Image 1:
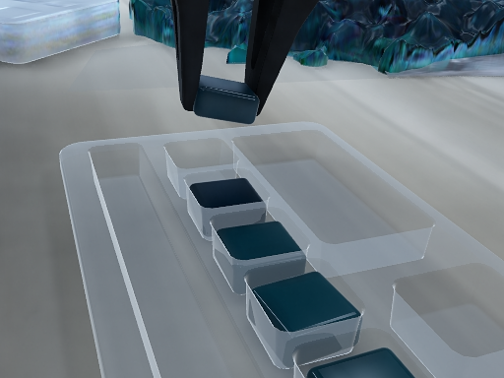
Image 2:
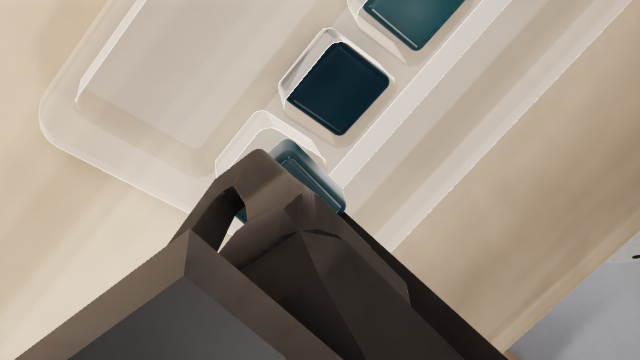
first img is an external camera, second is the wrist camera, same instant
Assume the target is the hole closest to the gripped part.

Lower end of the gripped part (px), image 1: [219, 113]
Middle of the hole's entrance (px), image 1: [200, 152]
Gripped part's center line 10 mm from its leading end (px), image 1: [225, 84]
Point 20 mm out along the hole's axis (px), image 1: [201, 97]
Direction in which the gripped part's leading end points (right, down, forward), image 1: [-0.23, 0.90, 0.36]
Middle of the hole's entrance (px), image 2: [272, 177]
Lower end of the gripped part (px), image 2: [285, 188]
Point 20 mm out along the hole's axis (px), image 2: [288, 222]
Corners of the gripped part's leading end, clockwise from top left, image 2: [224, 187], [287, 132], [345, 189], [283, 240]
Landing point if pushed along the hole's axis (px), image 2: [272, 153]
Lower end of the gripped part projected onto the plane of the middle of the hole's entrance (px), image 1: [218, 157]

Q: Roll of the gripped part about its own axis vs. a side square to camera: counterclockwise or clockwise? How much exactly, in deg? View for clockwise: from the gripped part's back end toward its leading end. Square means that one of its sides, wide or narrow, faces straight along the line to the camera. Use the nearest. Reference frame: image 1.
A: 13° counterclockwise

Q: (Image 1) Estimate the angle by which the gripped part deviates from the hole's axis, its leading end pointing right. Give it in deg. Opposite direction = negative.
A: -11

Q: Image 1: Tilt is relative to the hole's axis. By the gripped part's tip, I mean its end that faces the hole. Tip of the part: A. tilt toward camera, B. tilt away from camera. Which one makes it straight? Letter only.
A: B

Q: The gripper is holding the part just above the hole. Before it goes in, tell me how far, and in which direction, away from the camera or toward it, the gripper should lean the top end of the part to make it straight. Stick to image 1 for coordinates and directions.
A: 5 degrees, toward the camera

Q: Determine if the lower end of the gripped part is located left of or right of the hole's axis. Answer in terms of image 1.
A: Right

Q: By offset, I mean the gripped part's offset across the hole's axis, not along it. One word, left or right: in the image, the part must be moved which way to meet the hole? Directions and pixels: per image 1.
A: left

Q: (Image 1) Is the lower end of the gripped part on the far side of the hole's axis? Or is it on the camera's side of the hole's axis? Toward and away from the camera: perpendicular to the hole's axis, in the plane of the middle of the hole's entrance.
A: Camera's side

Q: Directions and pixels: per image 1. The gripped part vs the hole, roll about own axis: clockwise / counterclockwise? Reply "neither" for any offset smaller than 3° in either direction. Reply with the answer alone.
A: Clockwise
